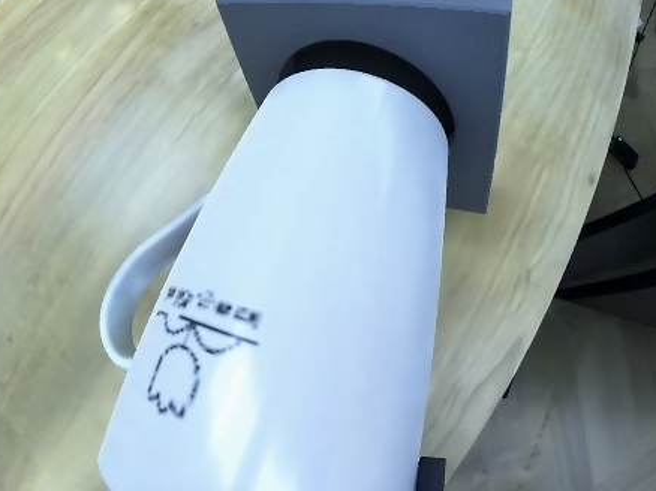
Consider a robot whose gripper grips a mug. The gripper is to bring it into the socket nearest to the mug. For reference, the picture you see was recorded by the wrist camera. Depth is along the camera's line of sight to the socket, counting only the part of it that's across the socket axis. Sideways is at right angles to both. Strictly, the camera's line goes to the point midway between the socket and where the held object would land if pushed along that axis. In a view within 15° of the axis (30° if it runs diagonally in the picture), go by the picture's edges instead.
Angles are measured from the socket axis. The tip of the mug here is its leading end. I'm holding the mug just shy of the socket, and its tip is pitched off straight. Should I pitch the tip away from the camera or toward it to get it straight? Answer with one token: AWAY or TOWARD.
AWAY
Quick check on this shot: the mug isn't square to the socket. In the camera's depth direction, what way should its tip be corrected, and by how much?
Away from the camera, 3°
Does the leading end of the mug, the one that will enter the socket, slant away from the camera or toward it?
toward
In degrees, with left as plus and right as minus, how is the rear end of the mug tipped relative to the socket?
-7°
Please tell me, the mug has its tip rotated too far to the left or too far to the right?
Too far to the left.
